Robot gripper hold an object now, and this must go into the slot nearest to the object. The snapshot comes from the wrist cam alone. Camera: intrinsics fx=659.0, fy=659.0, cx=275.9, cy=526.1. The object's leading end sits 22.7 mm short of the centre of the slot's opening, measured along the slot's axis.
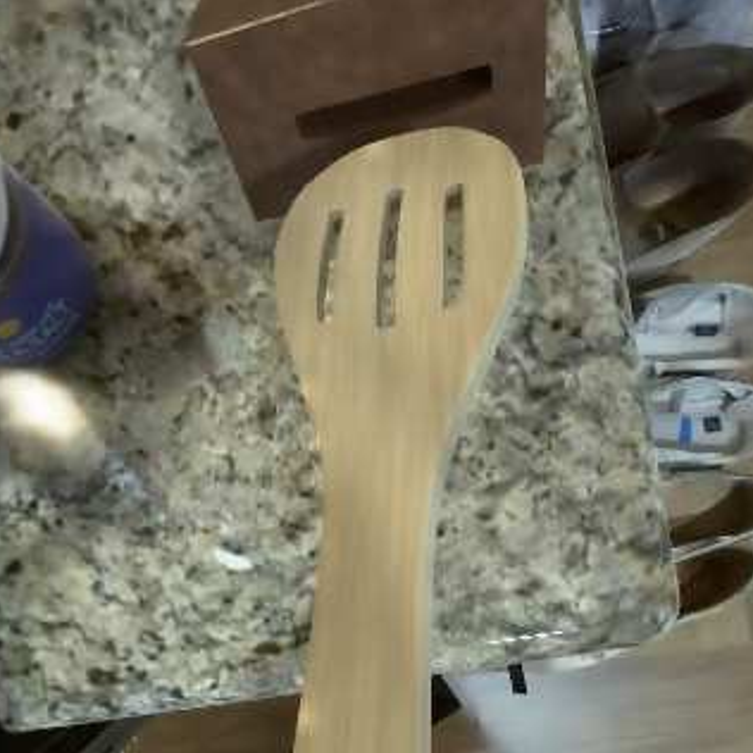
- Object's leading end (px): (404, 142)
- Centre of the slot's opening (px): (390, 109)
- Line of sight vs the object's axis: 28°
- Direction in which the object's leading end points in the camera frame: [0.14, -0.85, 0.51]
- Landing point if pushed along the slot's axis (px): (408, 92)
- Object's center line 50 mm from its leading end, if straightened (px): (395, 277)

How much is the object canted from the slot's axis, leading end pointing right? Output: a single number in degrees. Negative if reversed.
0

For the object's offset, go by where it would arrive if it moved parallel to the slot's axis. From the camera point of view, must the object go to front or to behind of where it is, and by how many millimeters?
To behind, 4.6 mm

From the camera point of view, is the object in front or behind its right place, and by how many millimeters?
In front, 4.6 mm

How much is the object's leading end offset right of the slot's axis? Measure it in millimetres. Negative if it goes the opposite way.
4.5

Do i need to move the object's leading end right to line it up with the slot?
No

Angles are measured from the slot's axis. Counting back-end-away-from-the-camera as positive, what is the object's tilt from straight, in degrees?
-4 degrees

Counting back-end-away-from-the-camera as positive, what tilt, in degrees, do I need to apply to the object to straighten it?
4 degrees
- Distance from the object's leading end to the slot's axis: 6.4 mm
